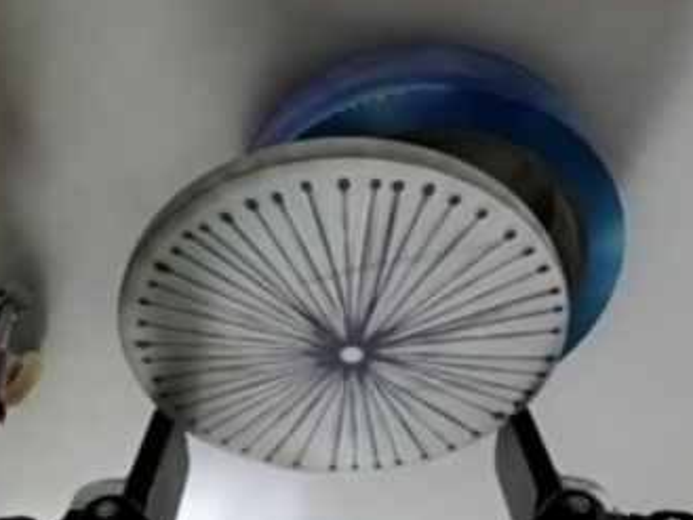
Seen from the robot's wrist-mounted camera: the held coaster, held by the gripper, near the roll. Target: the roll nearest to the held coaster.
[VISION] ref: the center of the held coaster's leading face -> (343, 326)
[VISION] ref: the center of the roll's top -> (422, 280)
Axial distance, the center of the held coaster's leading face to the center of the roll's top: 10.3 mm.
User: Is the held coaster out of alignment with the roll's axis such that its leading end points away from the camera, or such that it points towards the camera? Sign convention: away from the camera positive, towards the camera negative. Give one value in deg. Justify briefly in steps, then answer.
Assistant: If it were straight, the held coaster would be seen about 41° from end-on
It's seen about 44° from end-on
Its rear end leans 44 - 41 = 3° away from the camera, so its leading end points towards the camera
So: -3

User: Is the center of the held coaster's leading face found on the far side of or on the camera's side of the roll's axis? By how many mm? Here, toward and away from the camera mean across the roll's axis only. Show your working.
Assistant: Leading end at (343, 326), roll at (422, 280)
Gap along the axis ≈ 10.3 mm
Pushed straight on, it lands at (342, 299)
Its miss has a component of 11.4 px away from the camera
Scale that way ≈ 3.21 px/mm
Offset = 11.4 / 3.21 = 3.6 mm
So: 3.6 mm to the far side

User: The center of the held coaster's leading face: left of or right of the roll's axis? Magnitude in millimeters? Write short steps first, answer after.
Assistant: Leading end at (343, 326), roll at (422, 280)
Gap along the axis ≈ 10.3 mm
Pushed straight on, it lands at (342, 299)
Its miss has a component of 80.6 px left
Scale that way ≈ 4.07 px/mm
Offset = 80.6 / 4.07 = 19.8 mm
So: 19.8 mm left

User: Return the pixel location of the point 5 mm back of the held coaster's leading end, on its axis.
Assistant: (344, 341)

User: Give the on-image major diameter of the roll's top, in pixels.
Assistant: 406

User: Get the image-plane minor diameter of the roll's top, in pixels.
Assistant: 322

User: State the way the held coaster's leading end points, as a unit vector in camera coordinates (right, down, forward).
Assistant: [-0.02, -0.72, 0.69]

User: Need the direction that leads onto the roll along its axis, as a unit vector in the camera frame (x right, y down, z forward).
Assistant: [-0.02, -0.67, 0.74]

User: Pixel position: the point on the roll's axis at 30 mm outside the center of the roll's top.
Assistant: (435, 365)

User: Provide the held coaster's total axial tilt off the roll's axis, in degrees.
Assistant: 4
